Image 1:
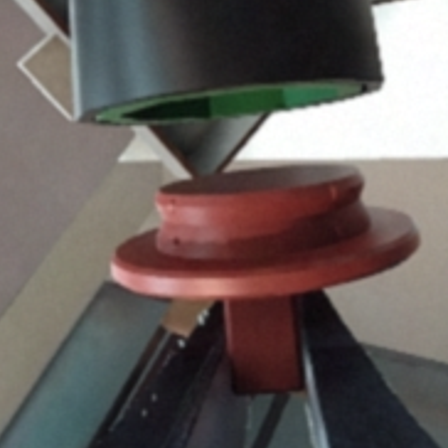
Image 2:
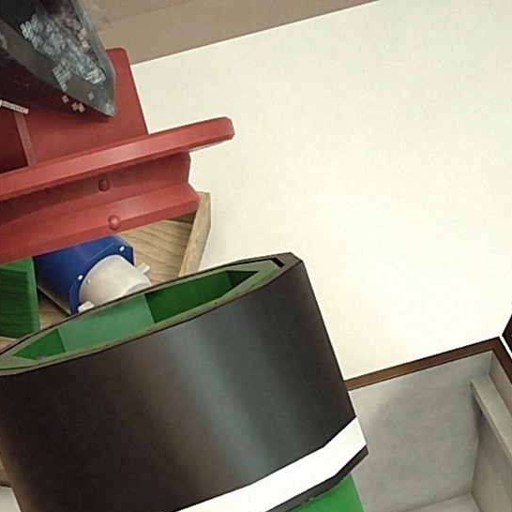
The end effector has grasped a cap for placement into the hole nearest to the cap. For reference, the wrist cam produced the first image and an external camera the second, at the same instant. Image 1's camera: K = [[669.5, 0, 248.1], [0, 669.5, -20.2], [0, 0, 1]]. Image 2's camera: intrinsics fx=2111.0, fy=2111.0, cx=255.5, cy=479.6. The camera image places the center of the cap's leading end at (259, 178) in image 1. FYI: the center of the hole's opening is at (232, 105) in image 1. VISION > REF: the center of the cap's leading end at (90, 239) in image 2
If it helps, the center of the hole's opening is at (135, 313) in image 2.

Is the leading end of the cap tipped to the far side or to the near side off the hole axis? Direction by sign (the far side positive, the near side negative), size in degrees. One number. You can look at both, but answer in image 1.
-6

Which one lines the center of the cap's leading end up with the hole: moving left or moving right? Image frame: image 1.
left

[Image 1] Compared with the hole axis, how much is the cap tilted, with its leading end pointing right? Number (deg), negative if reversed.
1
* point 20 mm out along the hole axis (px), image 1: (243, 210)
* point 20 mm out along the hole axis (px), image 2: (95, 203)
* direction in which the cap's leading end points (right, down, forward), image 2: [0.26, 0.95, 0.14]
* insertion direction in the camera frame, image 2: [0.33, 0.92, 0.22]
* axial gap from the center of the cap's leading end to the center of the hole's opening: 14 mm
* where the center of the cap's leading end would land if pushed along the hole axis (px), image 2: (118, 317)
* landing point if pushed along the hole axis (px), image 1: (250, 103)

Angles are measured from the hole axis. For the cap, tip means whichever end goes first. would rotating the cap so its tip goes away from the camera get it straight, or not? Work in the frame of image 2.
yes

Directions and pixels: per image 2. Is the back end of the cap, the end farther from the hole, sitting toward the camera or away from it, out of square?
Away from it
